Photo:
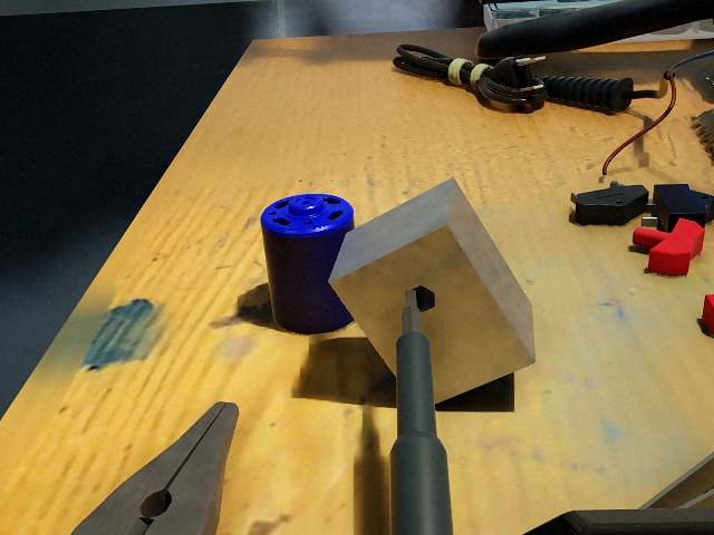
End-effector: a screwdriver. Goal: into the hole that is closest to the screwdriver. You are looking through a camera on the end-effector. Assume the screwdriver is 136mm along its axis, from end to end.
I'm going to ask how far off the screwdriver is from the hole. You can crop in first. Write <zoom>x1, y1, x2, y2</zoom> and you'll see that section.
<zoom>330, 220, 490, 380</zoom>
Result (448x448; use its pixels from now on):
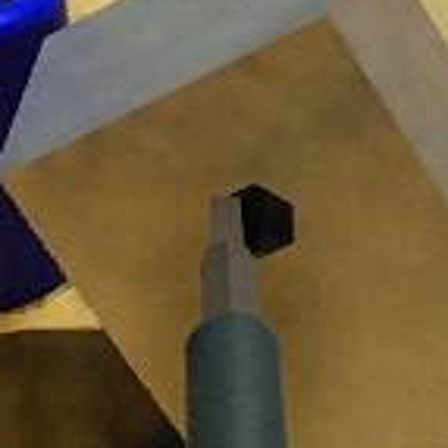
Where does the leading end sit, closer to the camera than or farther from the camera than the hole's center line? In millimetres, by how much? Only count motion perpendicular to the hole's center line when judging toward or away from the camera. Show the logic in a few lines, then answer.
Leading end at [225, 198], hole at [255, 222]
Gap along the axis ≈ 2.2 mm
Pushed straight in, it lands at [227, 185]
Its miss has a component of 31.1 px closer to the camera
Scale that way ≈ 10.47 px/mm
Offset = 31.1 / 10.47 = 3.0 mm
Answer: 3.0 mm closer
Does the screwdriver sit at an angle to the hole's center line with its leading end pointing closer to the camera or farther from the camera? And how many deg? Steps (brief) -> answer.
Leading end at [225, 198]
20 mm back along its center line: [233, 366]
If it were straight, that would be at [198, 333]
The difference has a component of 28.9 px farther from the camera
At about 11.23 px/mm, that's 28.9 / 11.23 = 2.6 mm
Its tail end leans asin(2.6 / 20) = 7° that way, so its leading end points closer to the camera
Answer: 7° closer
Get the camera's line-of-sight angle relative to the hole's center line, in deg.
31
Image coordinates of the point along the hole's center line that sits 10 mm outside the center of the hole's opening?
[244, 286]
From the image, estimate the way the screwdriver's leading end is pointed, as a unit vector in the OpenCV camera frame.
[0.02, -0.60, 0.80]
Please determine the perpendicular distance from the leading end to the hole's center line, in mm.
4.1
